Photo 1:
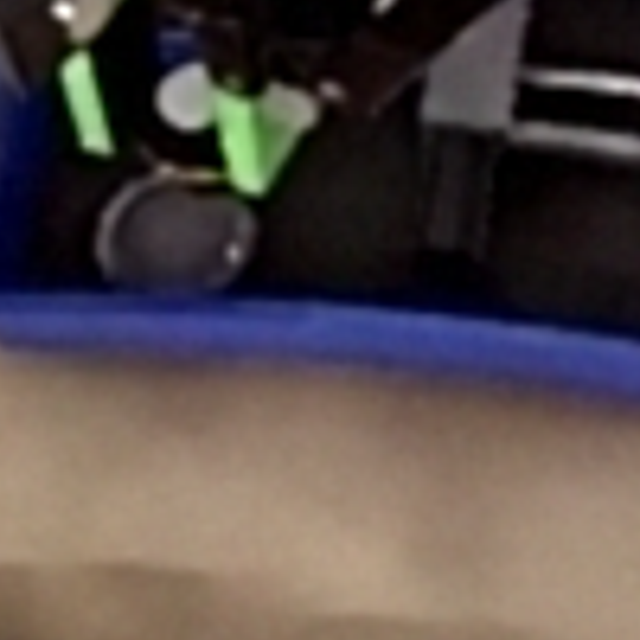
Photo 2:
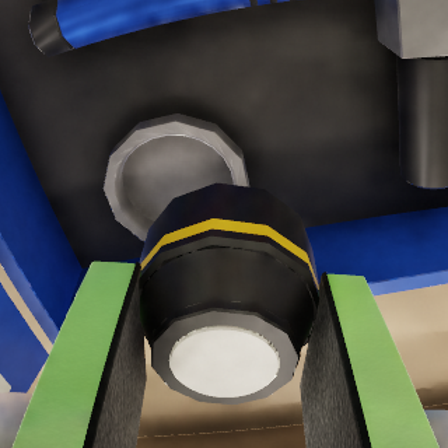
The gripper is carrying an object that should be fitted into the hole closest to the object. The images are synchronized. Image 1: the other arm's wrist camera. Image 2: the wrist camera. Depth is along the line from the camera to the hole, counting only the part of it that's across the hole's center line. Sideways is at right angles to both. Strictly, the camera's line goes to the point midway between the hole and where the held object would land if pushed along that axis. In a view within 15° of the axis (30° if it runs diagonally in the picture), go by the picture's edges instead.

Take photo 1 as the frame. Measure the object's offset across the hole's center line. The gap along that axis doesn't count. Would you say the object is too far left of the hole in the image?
No

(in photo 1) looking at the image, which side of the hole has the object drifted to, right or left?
right
